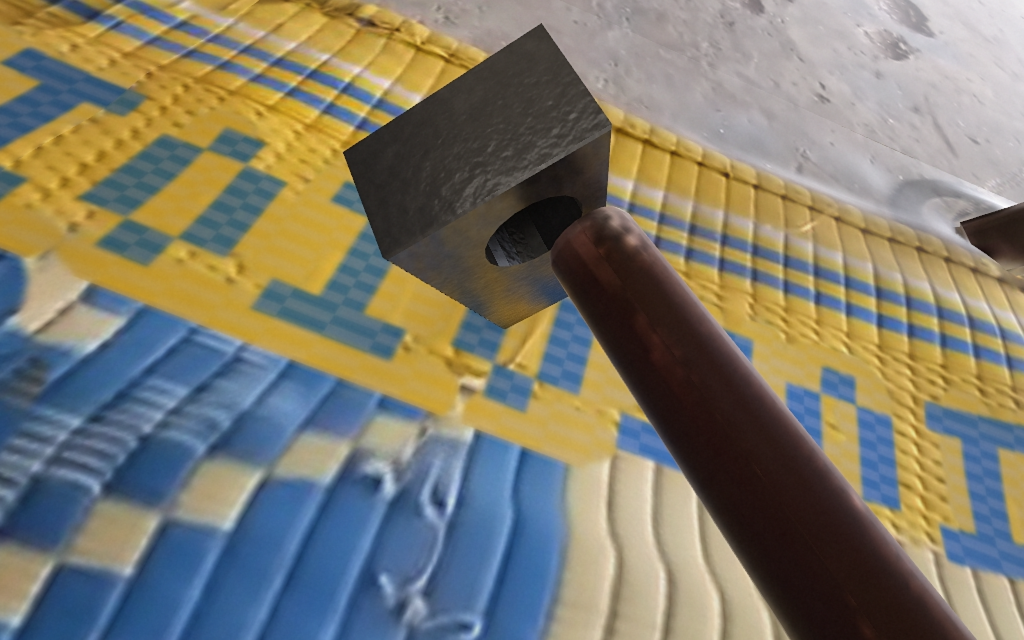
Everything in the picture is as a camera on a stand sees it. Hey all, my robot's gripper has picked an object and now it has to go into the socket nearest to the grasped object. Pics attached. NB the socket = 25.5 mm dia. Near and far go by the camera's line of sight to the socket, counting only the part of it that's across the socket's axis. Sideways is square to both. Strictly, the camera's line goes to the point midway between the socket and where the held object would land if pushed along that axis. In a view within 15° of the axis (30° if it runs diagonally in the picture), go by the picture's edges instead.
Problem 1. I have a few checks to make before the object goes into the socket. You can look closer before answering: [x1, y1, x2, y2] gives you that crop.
[370, 20, 850, 500]
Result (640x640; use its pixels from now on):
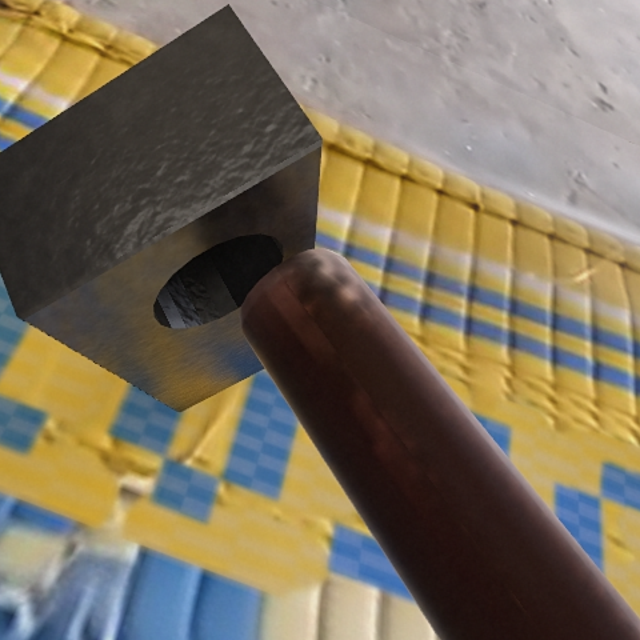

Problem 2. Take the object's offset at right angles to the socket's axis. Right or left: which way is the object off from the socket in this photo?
It's off to the right.

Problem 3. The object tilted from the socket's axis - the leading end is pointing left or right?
Left

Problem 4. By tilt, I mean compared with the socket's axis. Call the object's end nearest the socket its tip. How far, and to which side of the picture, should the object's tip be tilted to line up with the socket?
4° to the right

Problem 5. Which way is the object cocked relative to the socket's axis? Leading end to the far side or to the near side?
Far side

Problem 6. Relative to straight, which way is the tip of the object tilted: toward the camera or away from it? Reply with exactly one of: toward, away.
away

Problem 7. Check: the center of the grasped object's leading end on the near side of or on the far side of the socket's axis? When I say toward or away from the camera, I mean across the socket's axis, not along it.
Far side

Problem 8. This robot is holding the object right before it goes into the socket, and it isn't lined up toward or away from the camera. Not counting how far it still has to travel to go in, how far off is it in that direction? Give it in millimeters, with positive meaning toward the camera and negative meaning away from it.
-6 mm
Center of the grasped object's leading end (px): (287, 291)
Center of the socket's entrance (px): (219, 286)
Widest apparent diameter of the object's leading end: 120 px
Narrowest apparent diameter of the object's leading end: 50 px
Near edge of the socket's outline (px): (195, 256)
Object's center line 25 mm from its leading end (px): (367, 403)
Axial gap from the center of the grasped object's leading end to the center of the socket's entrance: 5 mm
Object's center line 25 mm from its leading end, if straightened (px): (357, 410)
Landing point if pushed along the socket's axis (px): (273, 268)
